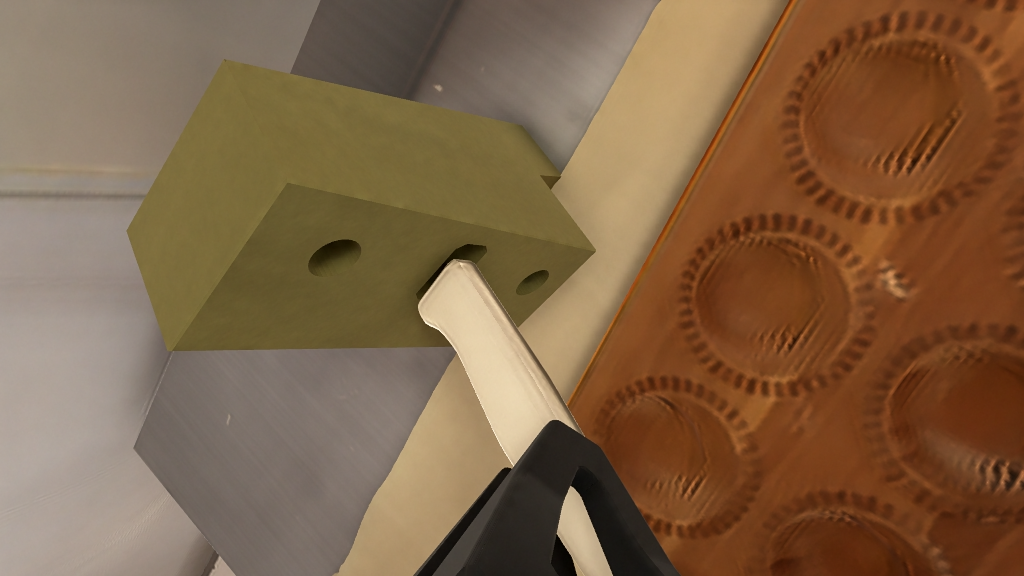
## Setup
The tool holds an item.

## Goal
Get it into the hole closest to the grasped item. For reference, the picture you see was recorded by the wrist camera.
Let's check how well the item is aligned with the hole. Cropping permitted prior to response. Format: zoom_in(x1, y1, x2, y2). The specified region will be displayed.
zoom_in(320, 180, 620, 480)
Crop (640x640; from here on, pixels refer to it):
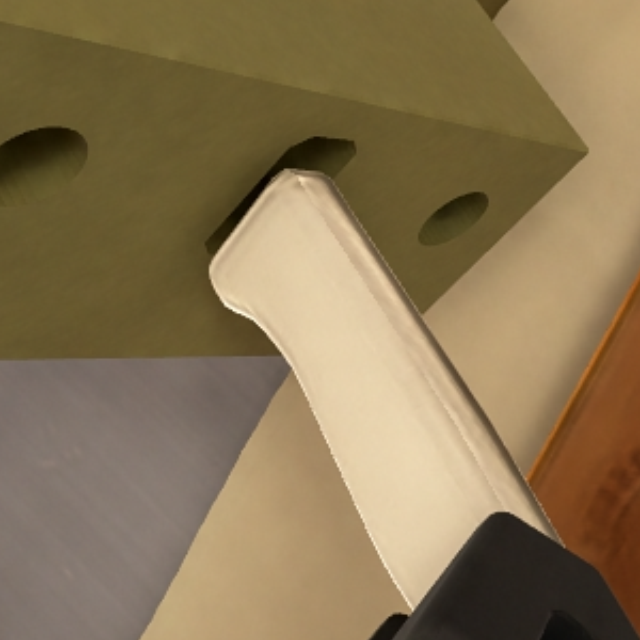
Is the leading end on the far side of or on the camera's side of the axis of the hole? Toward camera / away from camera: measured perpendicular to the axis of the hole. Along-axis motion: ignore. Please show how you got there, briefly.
Leading end at [262, 216], hole at [280, 198]
Gap along the axis ≈ 2.0 mm
Pushed straight in, it lands at [255, 205]
Its miss has a component of 7.0 px towards the camera
Scale that way ≈ 3.62 px/mm
Offset = 7.0 / 3.62 = 1.9 mm
Answer: Camera's side
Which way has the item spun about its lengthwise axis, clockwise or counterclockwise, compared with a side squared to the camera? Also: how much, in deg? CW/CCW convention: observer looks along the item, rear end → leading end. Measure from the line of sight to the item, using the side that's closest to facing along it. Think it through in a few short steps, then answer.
Across its leading end, its midline runs from [224, 266] to [303, 163]
Square to the camera, that would run from [198, 253] to [326, 179]
So it's rolled about 35° counterclockwise
Answer: Counterclockwise, 35 degrees
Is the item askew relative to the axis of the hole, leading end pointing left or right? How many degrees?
0 degrees
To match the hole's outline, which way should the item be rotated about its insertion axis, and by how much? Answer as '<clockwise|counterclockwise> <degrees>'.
clockwise 3
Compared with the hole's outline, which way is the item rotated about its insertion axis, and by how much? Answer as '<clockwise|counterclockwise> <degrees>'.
counterclockwise 3
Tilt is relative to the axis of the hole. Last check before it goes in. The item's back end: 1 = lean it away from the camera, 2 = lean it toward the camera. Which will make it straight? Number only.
1
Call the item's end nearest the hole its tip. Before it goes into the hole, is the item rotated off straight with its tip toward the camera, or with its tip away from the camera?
It's rotated with its tip away from the camera.
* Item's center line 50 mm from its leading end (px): [444, 525]
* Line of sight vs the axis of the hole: 61 degrees
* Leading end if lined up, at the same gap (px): [287, 209]
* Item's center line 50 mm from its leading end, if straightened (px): [455, 534]
